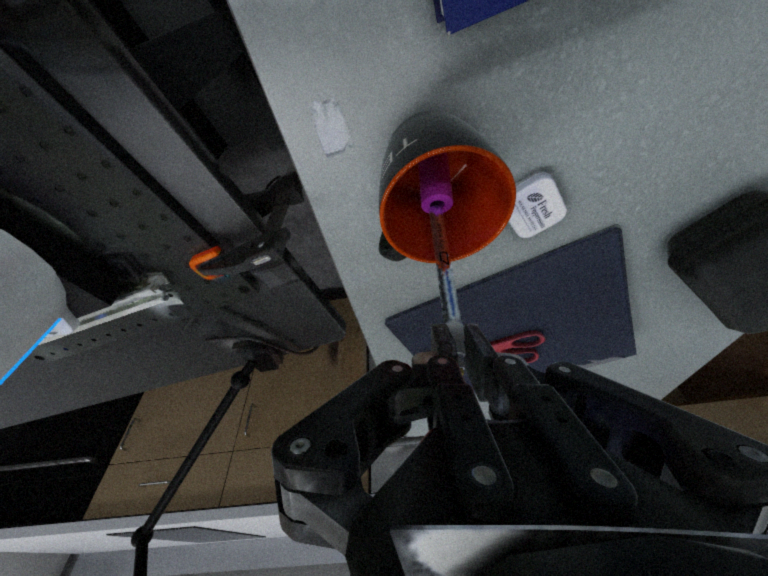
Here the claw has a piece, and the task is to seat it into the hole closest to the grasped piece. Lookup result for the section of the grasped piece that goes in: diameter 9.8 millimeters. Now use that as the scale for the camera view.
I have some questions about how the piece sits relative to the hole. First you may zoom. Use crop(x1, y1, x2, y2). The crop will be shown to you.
crop(400, 170, 500, 270)
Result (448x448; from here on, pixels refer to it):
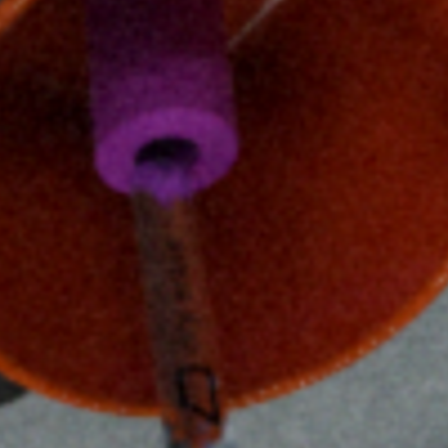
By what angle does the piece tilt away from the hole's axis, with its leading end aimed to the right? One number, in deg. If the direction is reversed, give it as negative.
-2
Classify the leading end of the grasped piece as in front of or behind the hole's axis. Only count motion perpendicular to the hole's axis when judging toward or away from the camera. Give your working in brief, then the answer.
Leading end at x=158, y=178, hole at x=166, y=156
Gap along the axis ≈ 2.3 mm
Pushed straight in, it lands at x=157, y=166
Its miss has a component of 8.4 px away from the viewer
Scale that way ≈ 3.64 px/mm
Offset = 8.4 / 3.64 = 2.3 mm
Answer: Behind
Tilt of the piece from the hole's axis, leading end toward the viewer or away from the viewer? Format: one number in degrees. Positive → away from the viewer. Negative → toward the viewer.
14
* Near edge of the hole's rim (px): x=165, y=136
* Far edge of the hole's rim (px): x=168, y=176
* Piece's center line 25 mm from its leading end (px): x=174, y=283
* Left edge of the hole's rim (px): x=134, y=161
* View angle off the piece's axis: 40°
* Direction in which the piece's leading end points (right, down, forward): [0.00, -0.81, 0.59]
